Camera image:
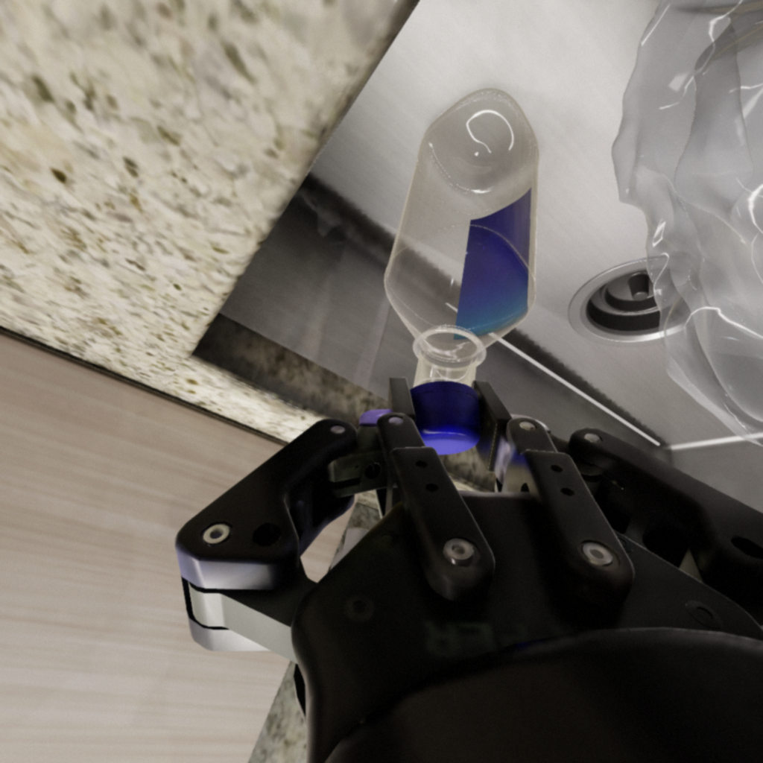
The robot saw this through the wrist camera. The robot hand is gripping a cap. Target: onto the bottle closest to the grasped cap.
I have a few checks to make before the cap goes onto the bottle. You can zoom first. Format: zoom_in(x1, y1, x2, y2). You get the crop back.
zoom_in(380, 340, 510, 470)
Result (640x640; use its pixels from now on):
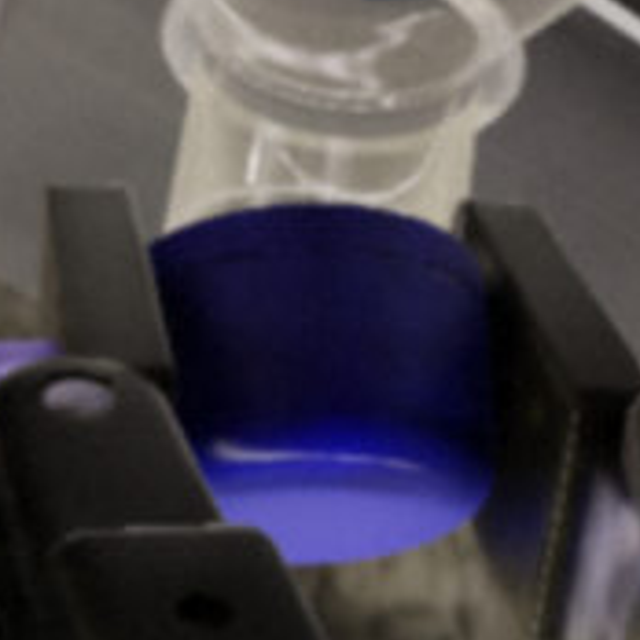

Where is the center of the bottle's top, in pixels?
(309, 257)

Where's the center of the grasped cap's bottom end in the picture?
(296, 288)

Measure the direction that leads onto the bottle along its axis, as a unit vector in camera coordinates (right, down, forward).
[0.20, -0.86, 0.47]

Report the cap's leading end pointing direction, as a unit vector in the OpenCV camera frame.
[0.01, -0.87, 0.49]

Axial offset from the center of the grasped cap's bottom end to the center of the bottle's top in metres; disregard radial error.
0.0049 m

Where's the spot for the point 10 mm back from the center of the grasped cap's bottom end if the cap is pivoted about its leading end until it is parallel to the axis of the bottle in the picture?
(279, 397)

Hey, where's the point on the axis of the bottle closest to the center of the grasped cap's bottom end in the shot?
(302, 307)

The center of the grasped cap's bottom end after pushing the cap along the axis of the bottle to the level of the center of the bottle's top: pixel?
(304, 237)

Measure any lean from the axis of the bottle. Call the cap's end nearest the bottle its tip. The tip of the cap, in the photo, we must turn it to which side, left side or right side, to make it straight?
right

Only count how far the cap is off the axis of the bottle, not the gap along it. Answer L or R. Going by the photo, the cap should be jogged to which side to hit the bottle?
R

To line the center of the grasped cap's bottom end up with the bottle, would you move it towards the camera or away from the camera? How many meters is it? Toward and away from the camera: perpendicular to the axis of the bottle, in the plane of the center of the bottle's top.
0.0033 m away

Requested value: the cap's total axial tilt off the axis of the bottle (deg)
11
